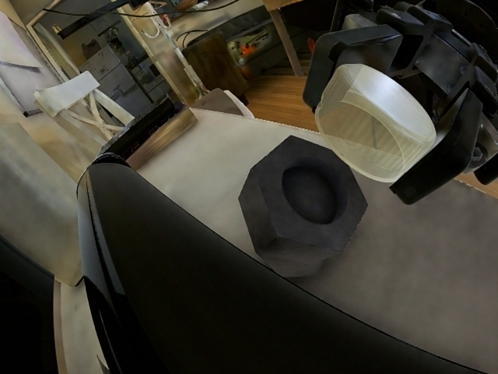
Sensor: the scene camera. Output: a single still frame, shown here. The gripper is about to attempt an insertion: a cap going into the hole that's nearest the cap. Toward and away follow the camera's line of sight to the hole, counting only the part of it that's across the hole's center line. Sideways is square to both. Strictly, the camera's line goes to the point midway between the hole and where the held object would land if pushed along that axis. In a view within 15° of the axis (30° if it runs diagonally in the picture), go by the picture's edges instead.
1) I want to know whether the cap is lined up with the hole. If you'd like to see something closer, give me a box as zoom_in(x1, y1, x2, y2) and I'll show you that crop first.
zoom_in(160, 10, 450, 300)
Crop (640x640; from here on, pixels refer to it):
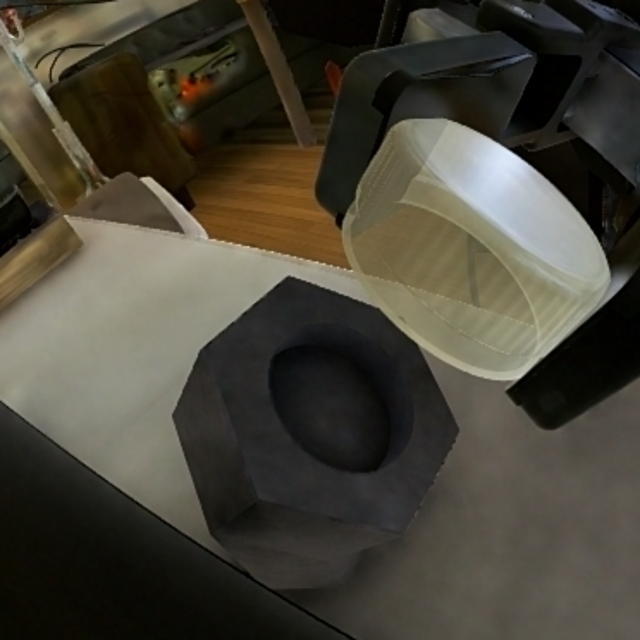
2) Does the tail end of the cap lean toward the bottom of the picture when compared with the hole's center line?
no
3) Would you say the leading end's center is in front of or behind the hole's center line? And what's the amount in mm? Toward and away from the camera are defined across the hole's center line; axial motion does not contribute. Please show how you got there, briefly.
Leading end at (450, 277), hole at (346, 392)
Gap along the axis ≈ 34.9 mm
Pushed straight in, it lands at (319, 410)
Its miss has a component of 31.8 px toward the viewer
Scale that way ≈ 4.68 px/mm
Offset = 31.8 / 4.68 = 6.8 mm
So: 6.8 mm in front
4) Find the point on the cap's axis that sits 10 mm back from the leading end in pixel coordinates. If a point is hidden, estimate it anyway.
(499, 210)
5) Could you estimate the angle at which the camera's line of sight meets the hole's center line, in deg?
40
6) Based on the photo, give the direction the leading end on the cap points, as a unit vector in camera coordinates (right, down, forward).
[-0.18, 0.52, 0.83]
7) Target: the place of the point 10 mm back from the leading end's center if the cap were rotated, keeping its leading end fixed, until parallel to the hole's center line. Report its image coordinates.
(505, 216)
